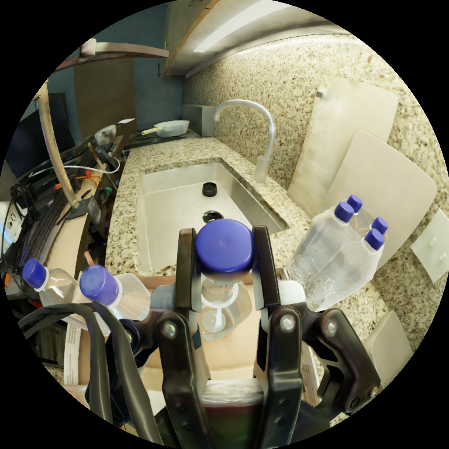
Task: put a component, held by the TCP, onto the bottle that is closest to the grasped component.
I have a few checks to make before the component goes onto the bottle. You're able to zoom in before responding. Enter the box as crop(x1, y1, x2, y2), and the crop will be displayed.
crop(180, 200, 290, 310)
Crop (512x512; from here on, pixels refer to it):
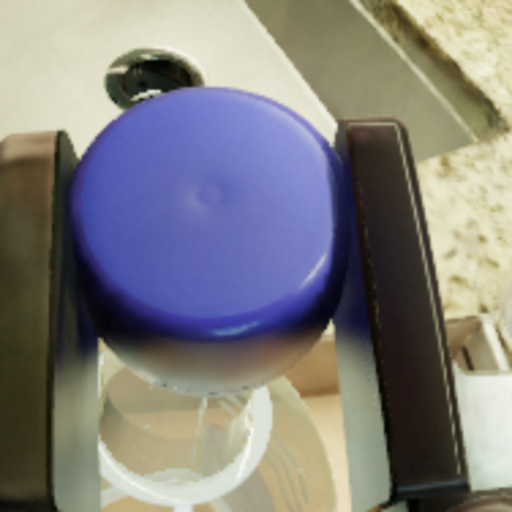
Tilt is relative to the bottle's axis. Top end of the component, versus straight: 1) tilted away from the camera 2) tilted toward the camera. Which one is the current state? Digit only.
2
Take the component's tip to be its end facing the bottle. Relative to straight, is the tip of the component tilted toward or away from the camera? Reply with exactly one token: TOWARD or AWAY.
AWAY
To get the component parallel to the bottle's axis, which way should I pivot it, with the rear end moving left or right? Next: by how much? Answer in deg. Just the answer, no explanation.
3.9° right
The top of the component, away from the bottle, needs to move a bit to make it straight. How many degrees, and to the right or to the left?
3.9° to the right
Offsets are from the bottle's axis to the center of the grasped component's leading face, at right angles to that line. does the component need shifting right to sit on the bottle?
no
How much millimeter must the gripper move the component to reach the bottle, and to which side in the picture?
2.8 mm to the left
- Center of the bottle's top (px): (179, 366)
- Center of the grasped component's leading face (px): (211, 281)
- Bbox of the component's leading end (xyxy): [89, 176, 332, 398]
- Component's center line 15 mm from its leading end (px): (209, 226)
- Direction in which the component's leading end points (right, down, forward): [0.01, 0.57, 0.82]
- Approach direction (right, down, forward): [-0.07, 0.71, 0.70]
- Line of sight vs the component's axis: 22.0°
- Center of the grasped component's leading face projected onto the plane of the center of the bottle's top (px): (198, 367)
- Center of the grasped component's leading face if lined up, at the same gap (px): (187, 279)
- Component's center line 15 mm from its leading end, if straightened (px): (222, 204)
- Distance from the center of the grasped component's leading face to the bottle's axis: 2.8 mm
